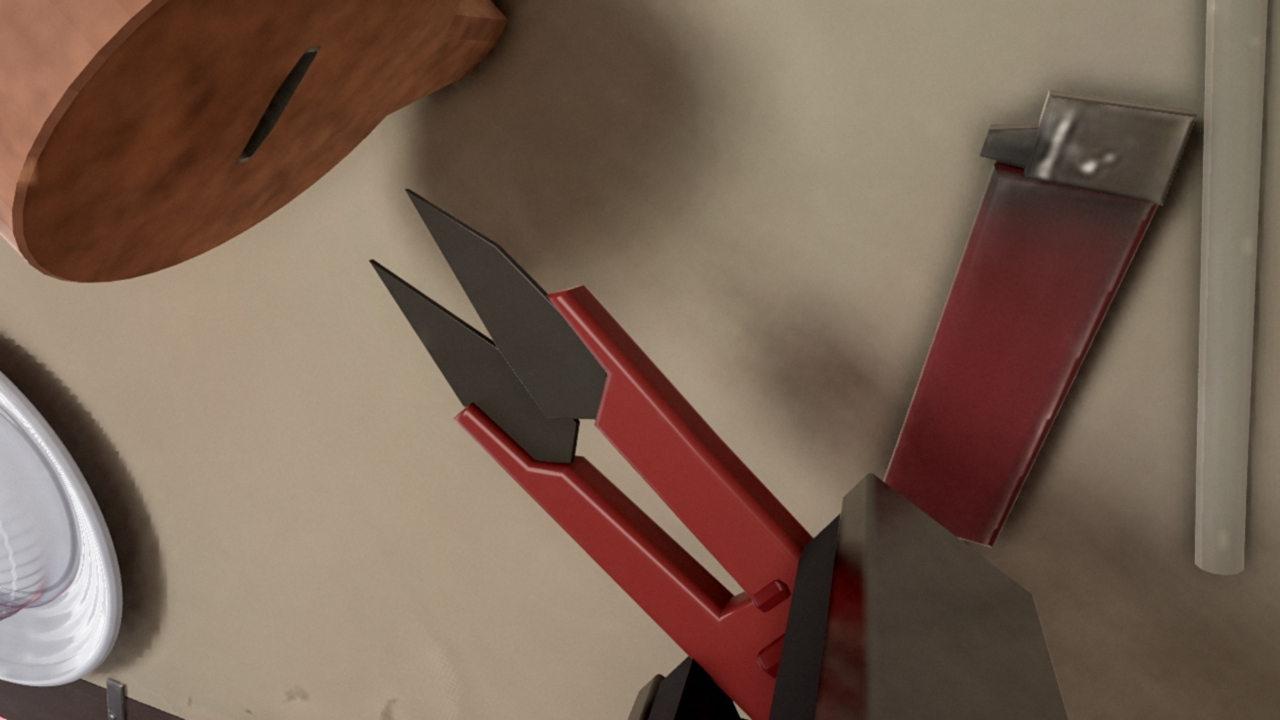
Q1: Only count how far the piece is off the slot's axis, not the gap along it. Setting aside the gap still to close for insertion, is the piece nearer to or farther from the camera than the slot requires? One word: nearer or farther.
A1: nearer
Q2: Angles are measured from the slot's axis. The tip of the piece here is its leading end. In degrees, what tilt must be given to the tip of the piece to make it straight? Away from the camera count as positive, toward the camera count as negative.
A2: -13.7°
